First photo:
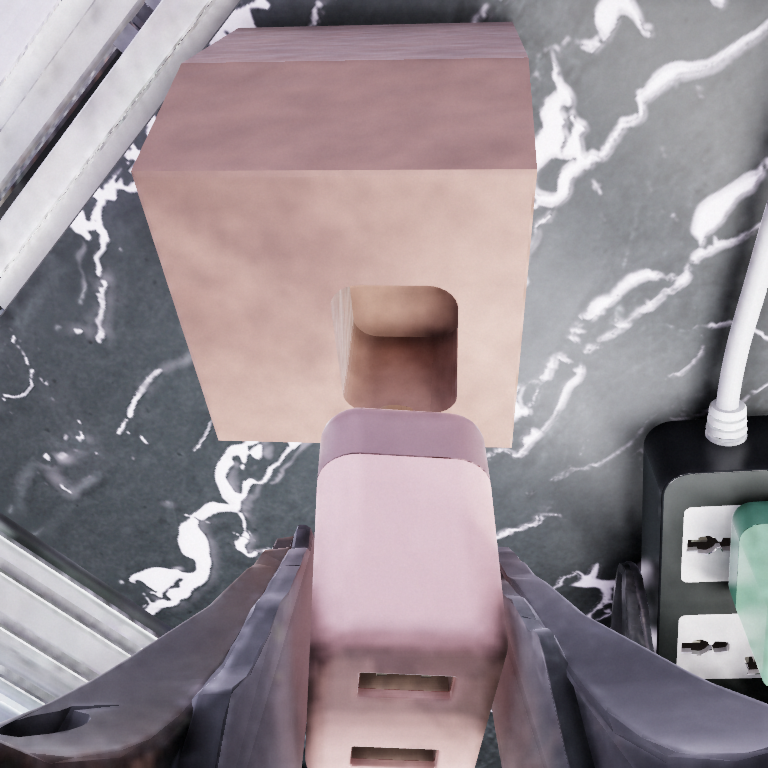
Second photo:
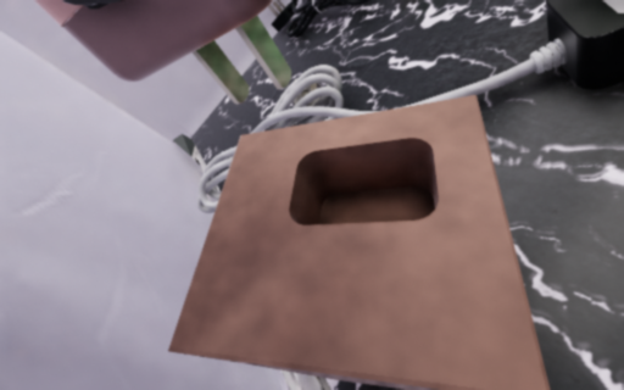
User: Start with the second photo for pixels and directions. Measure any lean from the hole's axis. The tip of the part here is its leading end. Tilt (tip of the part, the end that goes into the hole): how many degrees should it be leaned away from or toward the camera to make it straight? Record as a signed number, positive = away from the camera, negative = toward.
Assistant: 9°
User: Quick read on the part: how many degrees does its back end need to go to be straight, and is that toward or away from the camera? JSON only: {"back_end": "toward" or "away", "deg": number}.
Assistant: {"back_end": "toward", "deg": 9}
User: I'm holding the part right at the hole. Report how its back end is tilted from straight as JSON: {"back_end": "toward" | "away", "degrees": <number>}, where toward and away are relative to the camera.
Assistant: {"back_end": "away", "degrees": 9}
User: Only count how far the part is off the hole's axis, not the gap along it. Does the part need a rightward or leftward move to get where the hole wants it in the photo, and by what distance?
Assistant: Rightward, 11.9 mm
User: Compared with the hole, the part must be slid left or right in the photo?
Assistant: Right
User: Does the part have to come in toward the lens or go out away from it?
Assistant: in
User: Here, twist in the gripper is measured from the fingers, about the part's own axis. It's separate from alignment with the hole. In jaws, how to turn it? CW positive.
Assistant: -8°
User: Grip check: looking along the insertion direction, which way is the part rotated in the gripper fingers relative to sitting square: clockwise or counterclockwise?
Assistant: Clockwise
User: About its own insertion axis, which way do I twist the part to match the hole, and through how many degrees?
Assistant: Counterclockwise, through 7 degrees.
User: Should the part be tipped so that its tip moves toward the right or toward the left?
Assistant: Its tip should move toward the left.
